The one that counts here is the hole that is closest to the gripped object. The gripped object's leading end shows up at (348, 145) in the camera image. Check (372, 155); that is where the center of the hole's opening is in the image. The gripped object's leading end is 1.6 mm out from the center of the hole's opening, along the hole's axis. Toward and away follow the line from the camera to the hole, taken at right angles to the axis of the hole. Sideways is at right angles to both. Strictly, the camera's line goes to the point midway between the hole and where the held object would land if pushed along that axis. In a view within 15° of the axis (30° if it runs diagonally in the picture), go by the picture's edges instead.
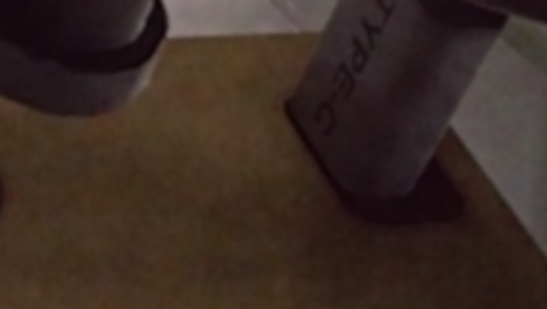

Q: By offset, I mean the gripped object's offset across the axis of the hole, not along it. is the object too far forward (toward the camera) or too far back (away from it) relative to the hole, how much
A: too far forward, 2.3 mm
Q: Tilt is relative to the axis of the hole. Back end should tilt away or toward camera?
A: toward
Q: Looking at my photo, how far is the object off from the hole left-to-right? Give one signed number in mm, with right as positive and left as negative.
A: -2.2 mm
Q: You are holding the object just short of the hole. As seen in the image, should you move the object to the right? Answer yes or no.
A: Yes
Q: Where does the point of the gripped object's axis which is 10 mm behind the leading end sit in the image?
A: (401, 43)
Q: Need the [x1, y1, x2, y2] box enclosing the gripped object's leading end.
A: [280, 95, 419, 197]
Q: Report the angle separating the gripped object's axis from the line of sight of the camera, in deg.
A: 59°
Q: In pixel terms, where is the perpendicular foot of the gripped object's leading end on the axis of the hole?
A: (379, 140)
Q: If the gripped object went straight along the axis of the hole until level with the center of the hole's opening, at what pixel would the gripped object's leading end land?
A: (342, 159)
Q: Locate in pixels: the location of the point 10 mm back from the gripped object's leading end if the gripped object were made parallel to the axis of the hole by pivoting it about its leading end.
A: (395, 44)
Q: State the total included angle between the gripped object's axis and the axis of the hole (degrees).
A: 4°
